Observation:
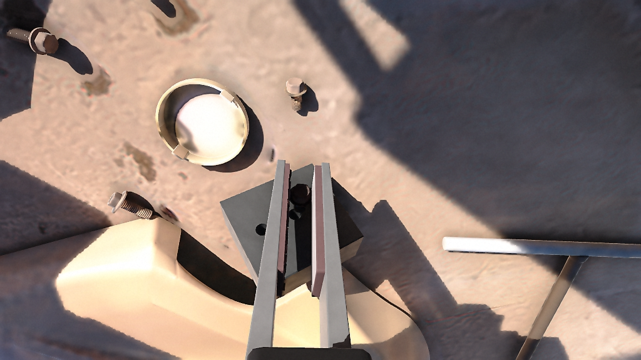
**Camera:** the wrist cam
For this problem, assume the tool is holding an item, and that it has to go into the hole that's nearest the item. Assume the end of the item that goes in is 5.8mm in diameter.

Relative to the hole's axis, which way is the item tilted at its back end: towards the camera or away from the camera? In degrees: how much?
Towards, 4.1°
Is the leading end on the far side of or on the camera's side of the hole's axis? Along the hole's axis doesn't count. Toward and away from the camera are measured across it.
Far side
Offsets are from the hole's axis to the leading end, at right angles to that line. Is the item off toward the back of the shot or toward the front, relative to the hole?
Toward the back
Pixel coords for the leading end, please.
(299, 208)
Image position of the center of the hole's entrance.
(294, 214)
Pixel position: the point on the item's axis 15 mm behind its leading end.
(301, 194)
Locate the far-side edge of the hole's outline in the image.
(295, 208)
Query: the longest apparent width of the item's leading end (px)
12 px
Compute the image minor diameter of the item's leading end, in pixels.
10 px
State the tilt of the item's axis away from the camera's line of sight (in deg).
26.0°
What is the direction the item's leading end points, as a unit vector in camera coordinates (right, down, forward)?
[-0.09, 0.51, 0.86]
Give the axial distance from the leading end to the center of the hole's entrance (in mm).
2.5 mm
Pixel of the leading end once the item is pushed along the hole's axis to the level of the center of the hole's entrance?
(299, 210)
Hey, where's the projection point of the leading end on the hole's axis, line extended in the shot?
(295, 211)
